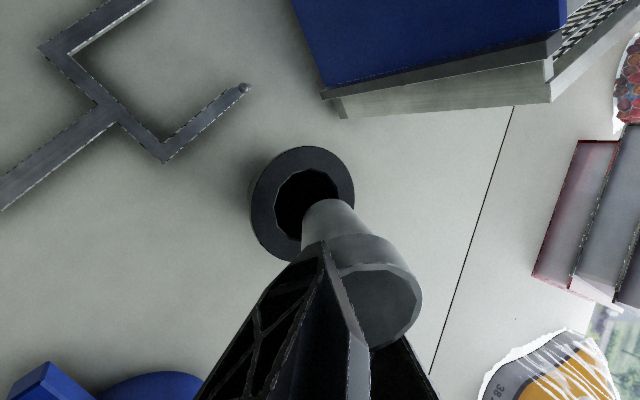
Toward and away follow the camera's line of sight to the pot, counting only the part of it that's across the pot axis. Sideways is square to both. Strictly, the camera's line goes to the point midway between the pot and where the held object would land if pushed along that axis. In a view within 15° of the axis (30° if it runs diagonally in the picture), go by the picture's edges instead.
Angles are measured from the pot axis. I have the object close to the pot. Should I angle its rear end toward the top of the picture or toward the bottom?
Top
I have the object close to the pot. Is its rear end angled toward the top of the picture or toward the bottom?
Bottom
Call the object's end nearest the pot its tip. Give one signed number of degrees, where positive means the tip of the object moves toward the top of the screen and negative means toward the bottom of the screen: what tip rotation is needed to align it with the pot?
-24
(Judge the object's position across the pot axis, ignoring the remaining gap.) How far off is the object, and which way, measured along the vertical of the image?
2.8 mm toward the bottom
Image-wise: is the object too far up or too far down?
Too far down
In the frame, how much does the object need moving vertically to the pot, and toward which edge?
2.8 mm, toward the top edge
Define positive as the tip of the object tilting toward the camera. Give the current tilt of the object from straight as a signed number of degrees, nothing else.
-13
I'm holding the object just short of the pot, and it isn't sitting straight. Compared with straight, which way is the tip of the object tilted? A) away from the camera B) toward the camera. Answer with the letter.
A
